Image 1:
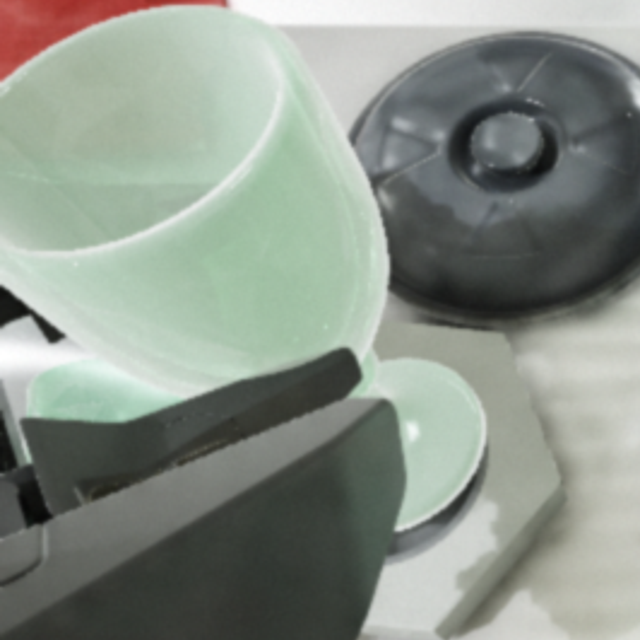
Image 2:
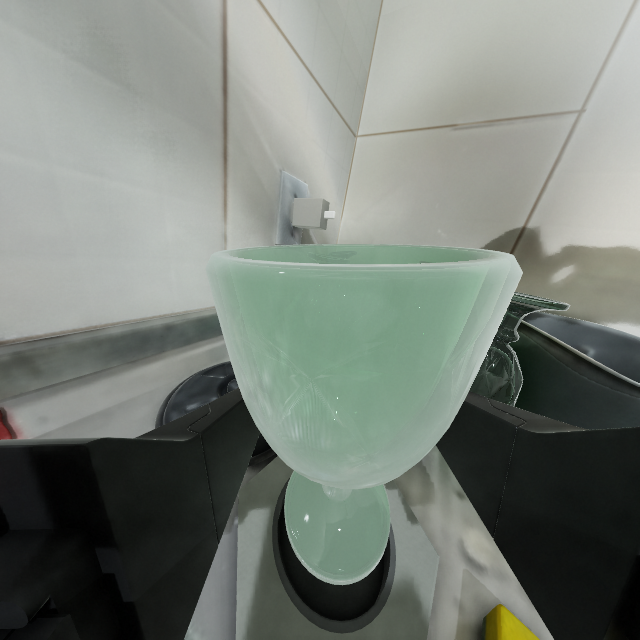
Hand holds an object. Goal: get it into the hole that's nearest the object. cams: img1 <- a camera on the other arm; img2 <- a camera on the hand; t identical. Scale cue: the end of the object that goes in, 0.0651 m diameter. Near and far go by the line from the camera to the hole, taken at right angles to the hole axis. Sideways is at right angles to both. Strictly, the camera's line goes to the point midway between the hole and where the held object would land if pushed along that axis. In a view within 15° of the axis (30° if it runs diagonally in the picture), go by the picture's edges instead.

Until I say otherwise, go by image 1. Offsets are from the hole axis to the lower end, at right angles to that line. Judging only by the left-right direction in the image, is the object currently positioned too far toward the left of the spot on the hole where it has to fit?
No

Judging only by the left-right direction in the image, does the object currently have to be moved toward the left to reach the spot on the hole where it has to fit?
Yes

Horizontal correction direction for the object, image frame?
left

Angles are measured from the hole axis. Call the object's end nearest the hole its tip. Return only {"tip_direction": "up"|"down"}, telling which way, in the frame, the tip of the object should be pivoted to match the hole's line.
{"tip_direction": "up"}

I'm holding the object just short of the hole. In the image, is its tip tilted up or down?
Down

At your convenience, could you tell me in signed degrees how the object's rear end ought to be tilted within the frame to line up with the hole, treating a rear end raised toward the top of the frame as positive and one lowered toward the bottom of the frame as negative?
-6.7°

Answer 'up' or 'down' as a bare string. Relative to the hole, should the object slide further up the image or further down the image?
down

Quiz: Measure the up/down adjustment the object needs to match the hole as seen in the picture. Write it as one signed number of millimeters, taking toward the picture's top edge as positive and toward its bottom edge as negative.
-3.3 mm

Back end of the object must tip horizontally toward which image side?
Right
